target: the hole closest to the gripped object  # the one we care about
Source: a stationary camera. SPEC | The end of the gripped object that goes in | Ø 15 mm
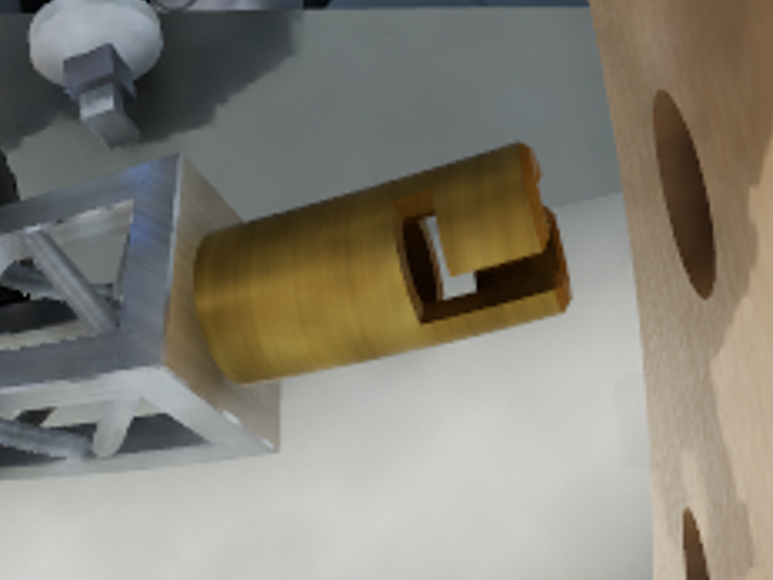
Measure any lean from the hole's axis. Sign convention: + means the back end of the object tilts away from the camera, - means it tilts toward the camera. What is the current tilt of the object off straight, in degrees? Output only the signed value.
+7

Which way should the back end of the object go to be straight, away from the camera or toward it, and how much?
Toward the camera, 7 degrees.

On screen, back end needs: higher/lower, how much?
Higher, 3°

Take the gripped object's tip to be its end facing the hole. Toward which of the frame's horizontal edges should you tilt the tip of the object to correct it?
Toward the bottom edge
